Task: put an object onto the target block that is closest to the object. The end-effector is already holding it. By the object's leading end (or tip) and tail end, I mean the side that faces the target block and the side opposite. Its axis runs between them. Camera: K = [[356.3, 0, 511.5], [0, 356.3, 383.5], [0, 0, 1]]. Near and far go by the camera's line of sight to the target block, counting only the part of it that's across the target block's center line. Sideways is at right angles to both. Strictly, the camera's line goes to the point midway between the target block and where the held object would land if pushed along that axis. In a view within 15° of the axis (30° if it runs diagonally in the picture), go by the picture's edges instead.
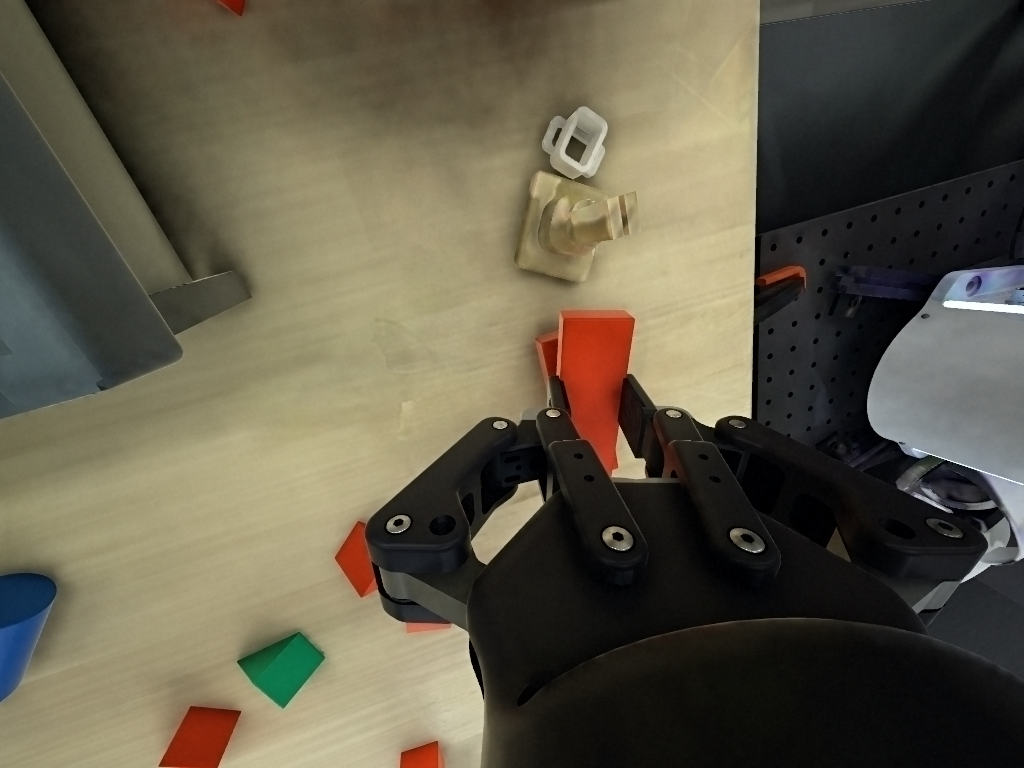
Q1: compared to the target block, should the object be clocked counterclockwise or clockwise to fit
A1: counterclockwise

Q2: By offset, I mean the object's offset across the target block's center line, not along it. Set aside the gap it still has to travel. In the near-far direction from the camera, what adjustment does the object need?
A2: Move it farther from the camera.

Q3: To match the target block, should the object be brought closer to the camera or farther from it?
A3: Farther

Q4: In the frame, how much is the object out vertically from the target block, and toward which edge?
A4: 5 mm, toward the top edge

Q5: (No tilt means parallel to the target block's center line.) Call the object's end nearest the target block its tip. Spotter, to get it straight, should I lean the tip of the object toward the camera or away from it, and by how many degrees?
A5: Toward the camera, 4°

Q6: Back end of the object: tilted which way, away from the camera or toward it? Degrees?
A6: Toward the camera, 4°

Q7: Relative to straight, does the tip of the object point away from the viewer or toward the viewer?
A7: away

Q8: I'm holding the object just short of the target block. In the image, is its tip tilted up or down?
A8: Up

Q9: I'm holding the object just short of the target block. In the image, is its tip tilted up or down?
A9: Up
